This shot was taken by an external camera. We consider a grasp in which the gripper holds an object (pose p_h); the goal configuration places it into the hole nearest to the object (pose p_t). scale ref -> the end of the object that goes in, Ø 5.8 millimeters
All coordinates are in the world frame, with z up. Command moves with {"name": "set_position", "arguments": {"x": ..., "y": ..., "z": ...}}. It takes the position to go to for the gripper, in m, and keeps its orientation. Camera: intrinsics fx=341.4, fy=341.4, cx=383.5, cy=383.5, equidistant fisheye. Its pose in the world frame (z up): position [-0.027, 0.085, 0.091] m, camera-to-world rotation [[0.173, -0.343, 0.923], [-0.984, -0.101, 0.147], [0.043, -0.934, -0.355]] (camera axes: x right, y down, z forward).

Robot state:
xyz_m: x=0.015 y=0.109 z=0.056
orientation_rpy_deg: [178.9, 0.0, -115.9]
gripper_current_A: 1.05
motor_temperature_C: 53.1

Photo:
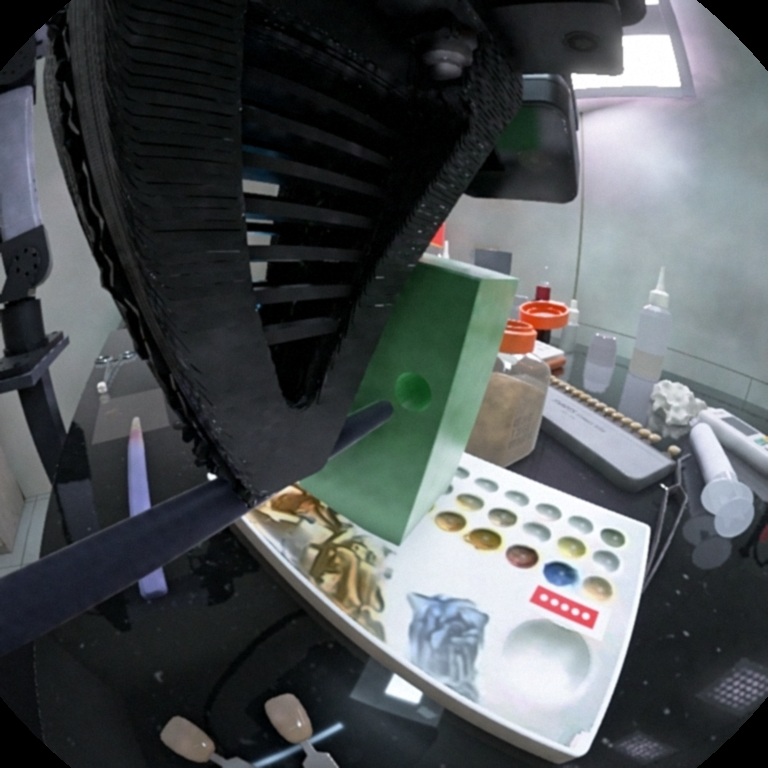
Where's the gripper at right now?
x=0.015 y=0.109 z=0.056
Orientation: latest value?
[178.9, 0.0, -115.9]
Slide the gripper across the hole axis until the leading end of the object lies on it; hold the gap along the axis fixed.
{"name": "set_position", "arguments": {"x": 0.013, "y": 0.105, "z": 0.060}}
